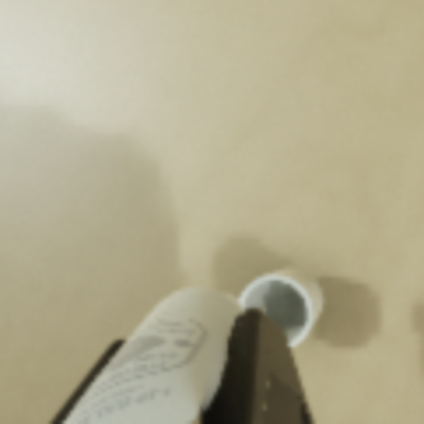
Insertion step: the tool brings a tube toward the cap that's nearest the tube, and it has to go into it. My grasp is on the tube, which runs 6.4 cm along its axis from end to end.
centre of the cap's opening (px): (275, 312)
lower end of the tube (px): (223, 312)
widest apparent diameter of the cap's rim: 66 px
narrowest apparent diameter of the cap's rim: 63 px
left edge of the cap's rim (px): (242, 311)
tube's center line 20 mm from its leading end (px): (193, 346)
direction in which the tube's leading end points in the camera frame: [0.19, -0.14, 0.97]
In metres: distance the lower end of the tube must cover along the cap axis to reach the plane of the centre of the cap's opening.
Can't tell exactly from nearly end-on: probably 0.0260 to 0.0460 m. A side view would help.
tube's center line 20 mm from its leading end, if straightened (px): (190, 333)
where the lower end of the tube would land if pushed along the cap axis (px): (261, 288)
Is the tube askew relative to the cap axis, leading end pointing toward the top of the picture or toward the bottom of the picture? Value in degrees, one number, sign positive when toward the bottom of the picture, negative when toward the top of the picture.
-6
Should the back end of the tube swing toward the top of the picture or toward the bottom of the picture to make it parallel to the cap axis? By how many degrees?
6° up
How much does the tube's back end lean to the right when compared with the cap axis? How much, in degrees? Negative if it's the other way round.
1
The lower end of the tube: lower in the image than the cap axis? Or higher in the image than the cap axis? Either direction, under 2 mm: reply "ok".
higher
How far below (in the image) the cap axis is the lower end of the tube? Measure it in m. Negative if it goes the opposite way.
-0.0048
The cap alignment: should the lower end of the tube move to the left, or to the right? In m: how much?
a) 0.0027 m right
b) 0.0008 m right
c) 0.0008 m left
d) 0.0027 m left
a
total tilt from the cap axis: 6°
